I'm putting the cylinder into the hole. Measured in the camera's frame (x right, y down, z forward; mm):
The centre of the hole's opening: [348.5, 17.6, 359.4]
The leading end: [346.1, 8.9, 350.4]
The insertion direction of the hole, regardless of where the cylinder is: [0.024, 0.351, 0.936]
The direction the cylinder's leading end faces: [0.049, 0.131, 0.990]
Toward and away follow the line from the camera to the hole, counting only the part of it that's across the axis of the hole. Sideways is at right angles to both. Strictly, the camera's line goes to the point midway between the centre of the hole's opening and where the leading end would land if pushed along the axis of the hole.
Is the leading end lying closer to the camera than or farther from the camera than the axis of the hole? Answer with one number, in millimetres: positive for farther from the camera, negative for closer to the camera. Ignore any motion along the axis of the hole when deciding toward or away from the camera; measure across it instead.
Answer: -0.5
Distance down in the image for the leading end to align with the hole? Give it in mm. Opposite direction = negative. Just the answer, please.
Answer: 5.4
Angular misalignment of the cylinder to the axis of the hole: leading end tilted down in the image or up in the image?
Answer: Up
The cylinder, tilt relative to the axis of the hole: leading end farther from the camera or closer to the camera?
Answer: Farther
